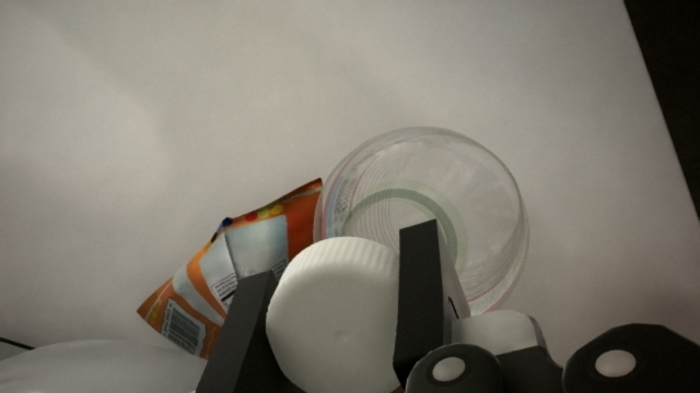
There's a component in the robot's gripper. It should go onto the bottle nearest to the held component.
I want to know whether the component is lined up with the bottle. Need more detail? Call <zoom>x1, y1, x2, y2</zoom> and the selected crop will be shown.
<zoom>190, 83, 500, 393</zoom>
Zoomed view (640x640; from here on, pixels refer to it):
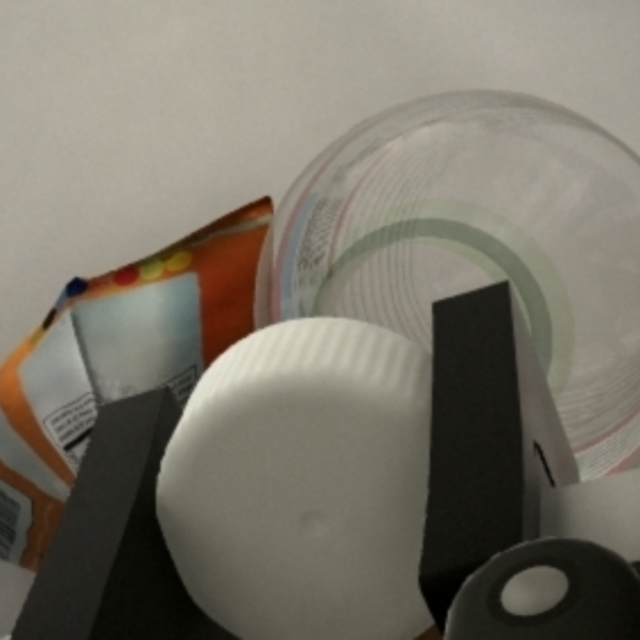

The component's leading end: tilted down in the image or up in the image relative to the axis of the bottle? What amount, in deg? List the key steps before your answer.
Leading end at (331, 462)
10 mm back along its center line: (315, 516)
If it were straight, that would be at (303, 486)
The difference has a component of 31.0 px down in the image
At about 12.09 px/mm, that's 31.0 / 12.09 = 2.6 mm
Its back end leans asin(2.6 / 10) = 15° that way, so its leading end points up in the image
So: Up, 15°

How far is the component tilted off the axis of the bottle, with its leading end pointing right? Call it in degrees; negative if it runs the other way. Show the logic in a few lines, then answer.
Leading end at (331, 462)
10 mm back along its center line: (315, 516)
If it were straight, that would be at (303, 486)
The difference has a component of 11.1 px right
At about 11.88 px/mm, that's 11.1 / 11.88 = 0.9 mm
Its back end leans asin(0.9 / 10) = 5° that way, so its leading end points left
So: -5

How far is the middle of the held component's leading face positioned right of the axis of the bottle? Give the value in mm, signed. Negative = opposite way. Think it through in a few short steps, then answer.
Leading end at (331, 462), bottle at (427, 340)
Gap along the axis ≈ 38.4 mm
Pushed straight on, it lands at (406, 398)
Its miss has a component of 21.1 px left
Scale that way ≈ 8.57 px/mm
Offset = 21.1 / 8.57 = 2.5 mm
So: -2.5

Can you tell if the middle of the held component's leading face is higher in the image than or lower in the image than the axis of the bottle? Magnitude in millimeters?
Lower, 6.7 mm

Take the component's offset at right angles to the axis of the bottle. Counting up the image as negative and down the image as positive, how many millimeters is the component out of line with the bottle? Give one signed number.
+6.7 mm
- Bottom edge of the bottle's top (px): (427, 463)
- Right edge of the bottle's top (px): (552, 344)
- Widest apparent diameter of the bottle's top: 248 px
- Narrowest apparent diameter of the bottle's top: 237 px
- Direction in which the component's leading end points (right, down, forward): [0.13, -0.29, 0.95]
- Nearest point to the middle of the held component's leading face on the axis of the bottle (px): (358, 388)
